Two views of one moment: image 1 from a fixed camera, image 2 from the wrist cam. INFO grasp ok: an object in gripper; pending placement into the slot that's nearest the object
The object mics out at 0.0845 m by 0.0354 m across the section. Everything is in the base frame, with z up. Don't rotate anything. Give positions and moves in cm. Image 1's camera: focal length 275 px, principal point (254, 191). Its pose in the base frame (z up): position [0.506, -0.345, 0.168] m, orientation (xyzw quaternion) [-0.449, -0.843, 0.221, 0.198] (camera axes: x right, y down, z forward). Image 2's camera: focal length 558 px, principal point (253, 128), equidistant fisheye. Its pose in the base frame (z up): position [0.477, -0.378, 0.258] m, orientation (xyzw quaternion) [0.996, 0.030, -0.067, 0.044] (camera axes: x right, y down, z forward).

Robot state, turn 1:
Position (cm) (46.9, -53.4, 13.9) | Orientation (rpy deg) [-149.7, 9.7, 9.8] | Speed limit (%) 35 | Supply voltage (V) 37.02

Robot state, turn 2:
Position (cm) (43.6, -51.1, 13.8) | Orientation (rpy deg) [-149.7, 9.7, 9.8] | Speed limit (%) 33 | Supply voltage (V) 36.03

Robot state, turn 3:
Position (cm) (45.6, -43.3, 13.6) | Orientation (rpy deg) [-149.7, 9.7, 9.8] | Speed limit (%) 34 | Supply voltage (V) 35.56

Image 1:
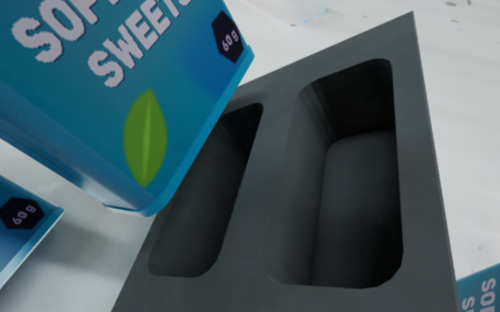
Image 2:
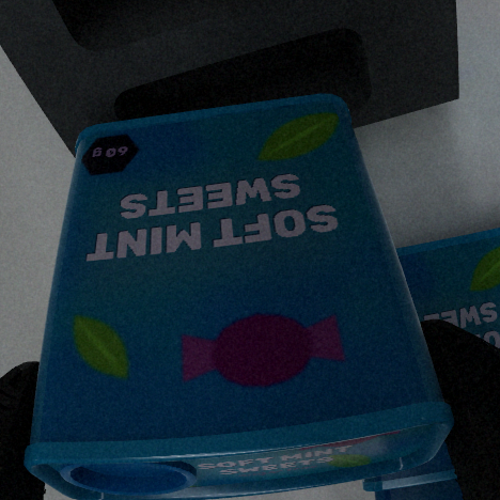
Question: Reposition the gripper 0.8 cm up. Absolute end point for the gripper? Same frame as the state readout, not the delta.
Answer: (45.6, -43.3, 14.4)
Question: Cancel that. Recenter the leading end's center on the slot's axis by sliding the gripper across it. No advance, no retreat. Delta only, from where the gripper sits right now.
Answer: (1.1, 0.4, -0.1)
